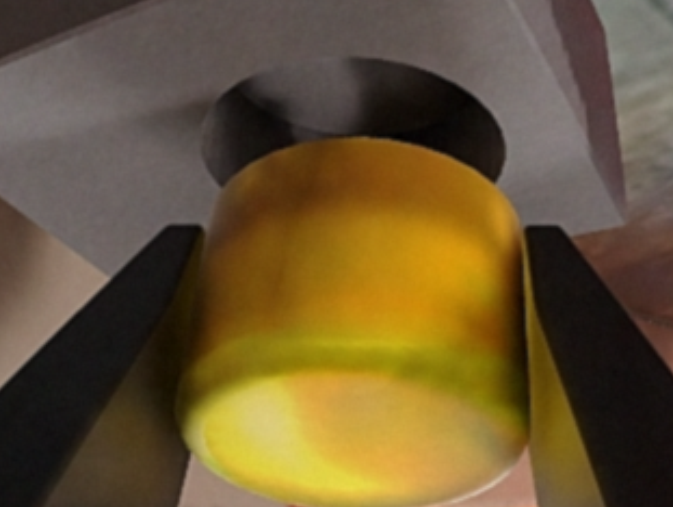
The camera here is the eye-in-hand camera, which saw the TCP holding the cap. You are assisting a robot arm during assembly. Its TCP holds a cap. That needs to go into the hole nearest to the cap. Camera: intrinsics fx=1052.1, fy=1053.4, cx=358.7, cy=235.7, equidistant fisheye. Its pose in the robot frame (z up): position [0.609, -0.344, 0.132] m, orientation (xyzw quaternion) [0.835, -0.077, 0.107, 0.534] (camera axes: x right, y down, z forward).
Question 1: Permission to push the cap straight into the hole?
Not yet. Tilt the cap's tail end 8° away from the viewer, pivoting on its leading end. Move the cap 2 mm to the left. Then push it straight in.

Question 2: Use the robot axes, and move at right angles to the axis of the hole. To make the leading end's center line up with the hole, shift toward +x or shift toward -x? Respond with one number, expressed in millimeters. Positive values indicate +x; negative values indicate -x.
-2

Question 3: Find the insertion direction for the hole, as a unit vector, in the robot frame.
[0.30, -0.11, -0.95]

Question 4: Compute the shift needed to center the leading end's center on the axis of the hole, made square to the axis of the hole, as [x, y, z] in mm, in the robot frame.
[-1.8, -0.2, -0.5]

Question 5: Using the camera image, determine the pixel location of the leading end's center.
(365, 232)

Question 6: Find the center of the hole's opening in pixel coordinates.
(352, 156)

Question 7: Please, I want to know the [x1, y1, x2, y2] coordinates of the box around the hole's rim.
[200, 56, 505, 235]

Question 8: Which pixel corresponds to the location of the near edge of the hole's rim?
(355, 56)

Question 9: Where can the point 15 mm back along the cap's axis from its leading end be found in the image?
(357, 349)

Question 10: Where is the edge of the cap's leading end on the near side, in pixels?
(372, 126)

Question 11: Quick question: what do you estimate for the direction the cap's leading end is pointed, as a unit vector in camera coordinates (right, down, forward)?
[0.06, -0.78, 0.62]

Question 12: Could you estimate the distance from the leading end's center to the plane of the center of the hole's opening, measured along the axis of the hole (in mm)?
10 mm

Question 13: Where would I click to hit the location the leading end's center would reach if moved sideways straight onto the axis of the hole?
(348, 233)

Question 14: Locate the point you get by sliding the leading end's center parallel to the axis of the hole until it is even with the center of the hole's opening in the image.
(368, 156)

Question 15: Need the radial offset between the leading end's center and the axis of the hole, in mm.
2 mm

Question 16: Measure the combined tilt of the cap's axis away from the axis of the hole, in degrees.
8°
